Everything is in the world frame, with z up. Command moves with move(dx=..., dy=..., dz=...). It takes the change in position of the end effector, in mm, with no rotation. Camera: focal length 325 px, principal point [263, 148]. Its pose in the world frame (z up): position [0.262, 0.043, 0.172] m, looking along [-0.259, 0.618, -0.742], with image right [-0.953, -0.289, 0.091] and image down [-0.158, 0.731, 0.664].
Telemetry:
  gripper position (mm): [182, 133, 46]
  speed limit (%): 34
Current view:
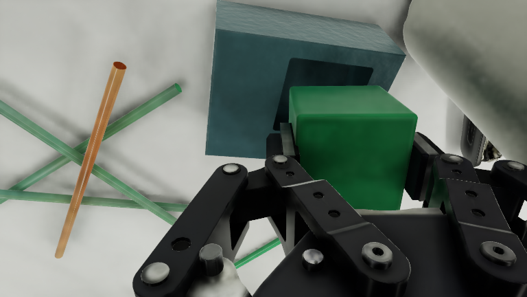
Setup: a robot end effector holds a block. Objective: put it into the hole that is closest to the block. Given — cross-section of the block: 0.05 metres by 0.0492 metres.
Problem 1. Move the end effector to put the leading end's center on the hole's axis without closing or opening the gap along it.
move(dx=4, dy=-4, dz=0)
